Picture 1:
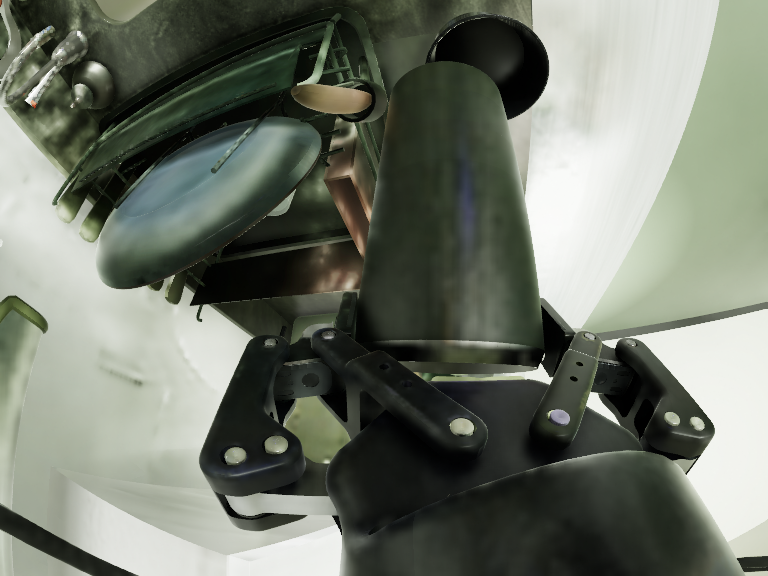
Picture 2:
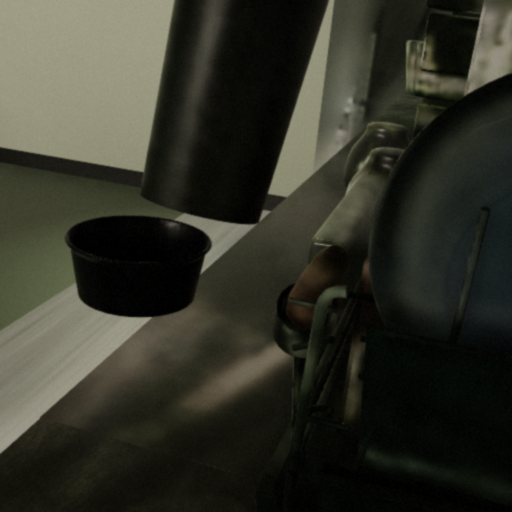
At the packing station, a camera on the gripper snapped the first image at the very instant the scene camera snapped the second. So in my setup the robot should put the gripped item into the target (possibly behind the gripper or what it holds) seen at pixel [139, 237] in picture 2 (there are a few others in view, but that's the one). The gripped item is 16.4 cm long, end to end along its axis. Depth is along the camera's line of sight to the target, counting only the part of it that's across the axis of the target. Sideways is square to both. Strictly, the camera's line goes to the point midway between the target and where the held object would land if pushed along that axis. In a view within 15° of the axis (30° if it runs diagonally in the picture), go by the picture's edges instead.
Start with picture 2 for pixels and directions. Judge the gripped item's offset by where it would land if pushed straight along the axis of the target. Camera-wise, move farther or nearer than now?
Farther
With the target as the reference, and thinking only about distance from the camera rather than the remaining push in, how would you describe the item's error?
Closer to the camera than the target
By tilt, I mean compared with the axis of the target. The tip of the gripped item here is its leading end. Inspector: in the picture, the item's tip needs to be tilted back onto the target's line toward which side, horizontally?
Right
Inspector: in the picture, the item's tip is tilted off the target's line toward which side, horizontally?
Left
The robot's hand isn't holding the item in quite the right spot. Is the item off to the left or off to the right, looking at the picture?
It's off to the right.
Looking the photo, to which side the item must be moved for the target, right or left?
Left
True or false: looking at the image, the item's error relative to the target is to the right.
True
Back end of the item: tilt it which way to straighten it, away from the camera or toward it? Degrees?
Toward the camera, 9°
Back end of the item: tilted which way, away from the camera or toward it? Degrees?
Away from the camera, 9°
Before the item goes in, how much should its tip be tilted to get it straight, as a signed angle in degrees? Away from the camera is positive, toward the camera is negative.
+9°
